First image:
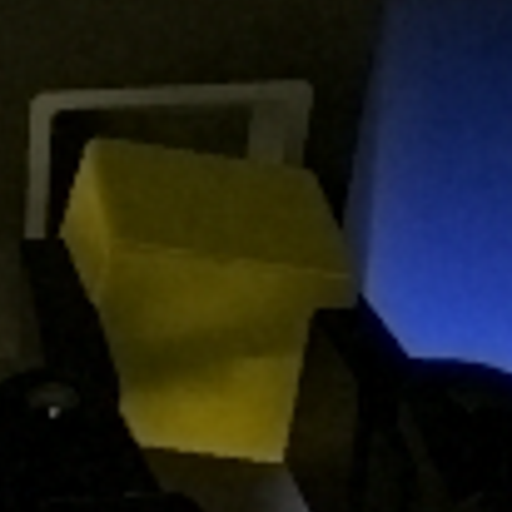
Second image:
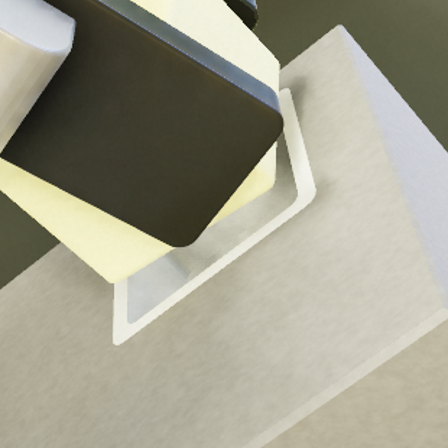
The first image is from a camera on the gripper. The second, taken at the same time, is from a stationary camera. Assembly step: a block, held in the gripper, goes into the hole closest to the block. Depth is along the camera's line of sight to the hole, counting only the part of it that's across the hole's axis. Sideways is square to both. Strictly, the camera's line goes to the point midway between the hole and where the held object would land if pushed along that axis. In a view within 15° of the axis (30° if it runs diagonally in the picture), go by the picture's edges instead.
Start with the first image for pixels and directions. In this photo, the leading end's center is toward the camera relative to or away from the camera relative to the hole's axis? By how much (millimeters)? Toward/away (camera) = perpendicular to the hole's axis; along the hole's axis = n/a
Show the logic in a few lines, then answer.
The first image: leading end at [170, 241], hole at [162, 200]
The second image: leading end at [200, 173], hole at [205, 209]
Let g be the gap along the axis, d the offset away from the first image's camera, and s the offset to the right in the first image
s ≈ -0.8 mm
In the first image it looks 5.0 mm out along the axis: 0.62 g + 0.79 d = 5.0
In the second image it looks 3.9 mm out along the axis: 0.92 g + 0.02 d + 0.4 s = 3.9
Solving: g = 4.5 mm, d = 2.8 mm
So: Away, 2.8 mm

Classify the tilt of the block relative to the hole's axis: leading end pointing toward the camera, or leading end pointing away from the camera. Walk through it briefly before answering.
Leading end at [170, 241]
20 mm back along its center line: [200, 351]
If it were straight, that would be at [211, 352]
The difference has a component of 4.2 px toward the camera
At about 6.72 px/mm, that's 4.2 / 6.72 = 0.6 mm
Its tail end leans asin(0.6 / 20) = 2° that way, so its leading end points away from the camera
So: Away

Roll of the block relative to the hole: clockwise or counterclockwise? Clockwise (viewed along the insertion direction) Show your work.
Across its leading end, its midline runs from [59, 225] to [280, 258]
Matched to the hole, that would run from [55, 243] to [285, 239]
So it's rolled about 11° clockwise
So: Clockwise

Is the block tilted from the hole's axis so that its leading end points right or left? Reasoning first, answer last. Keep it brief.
Leading end at [170, 241]
20 mm back along its center line: [200, 351]
If it were straight, that would be at [211, 352]
The difference has a component of 9.2 px left
At about 9.2 px/mm, that's 9.2 / 9.2 = 1.0 mm
Its tail end leans asin(1.0 / 20) = 3° that way, so its leading end points right
So: Right
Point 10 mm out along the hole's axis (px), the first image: [181, 250]
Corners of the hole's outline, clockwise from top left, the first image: [51, 109], [291, 98], [264, 283], [43, 295]
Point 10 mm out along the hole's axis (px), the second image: [156, 159]
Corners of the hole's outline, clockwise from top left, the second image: [127, 217], [276, 102], [299, 199], [127, 328]
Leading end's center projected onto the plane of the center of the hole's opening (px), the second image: [222, 195]
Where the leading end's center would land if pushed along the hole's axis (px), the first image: [162, 219]
